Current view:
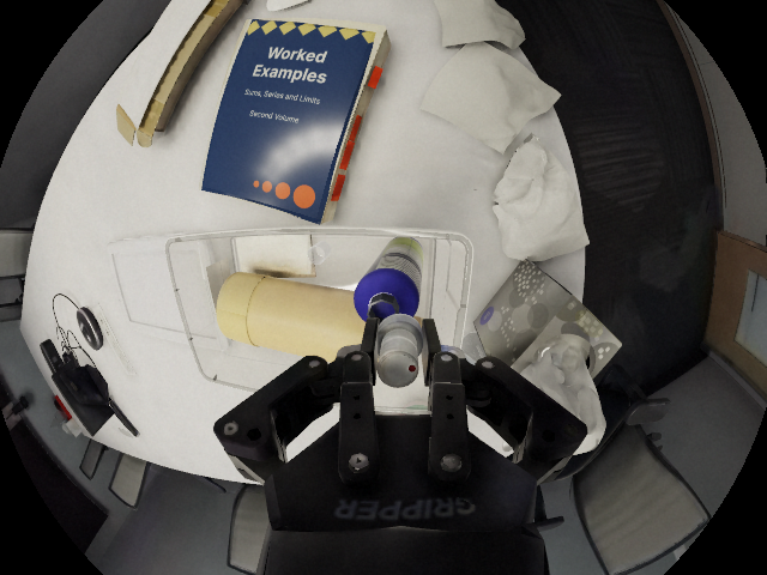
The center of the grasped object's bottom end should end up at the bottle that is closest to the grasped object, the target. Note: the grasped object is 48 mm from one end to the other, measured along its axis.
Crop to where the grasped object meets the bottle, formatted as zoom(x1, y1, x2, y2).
zoom(330, 280, 490, 440)
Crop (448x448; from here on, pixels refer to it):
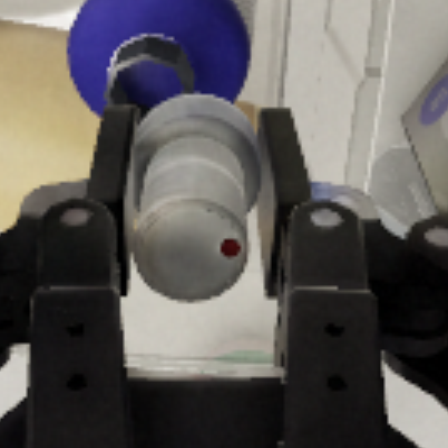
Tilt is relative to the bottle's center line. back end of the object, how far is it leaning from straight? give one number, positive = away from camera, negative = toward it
-13°
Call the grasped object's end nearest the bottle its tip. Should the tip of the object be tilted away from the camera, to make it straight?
No
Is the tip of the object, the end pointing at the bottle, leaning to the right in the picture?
No
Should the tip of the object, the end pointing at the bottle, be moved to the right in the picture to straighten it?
Yes
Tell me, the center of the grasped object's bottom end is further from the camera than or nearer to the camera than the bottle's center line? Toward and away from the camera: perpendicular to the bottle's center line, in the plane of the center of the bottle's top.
nearer
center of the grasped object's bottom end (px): (195, 155)
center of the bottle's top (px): (147, 95)
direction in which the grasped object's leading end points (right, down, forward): [0.04, -0.16, 0.99]
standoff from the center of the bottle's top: 29.5 mm
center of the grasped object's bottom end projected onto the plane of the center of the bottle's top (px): (200, 94)
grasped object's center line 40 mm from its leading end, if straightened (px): (185, 274)
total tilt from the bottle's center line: 13°
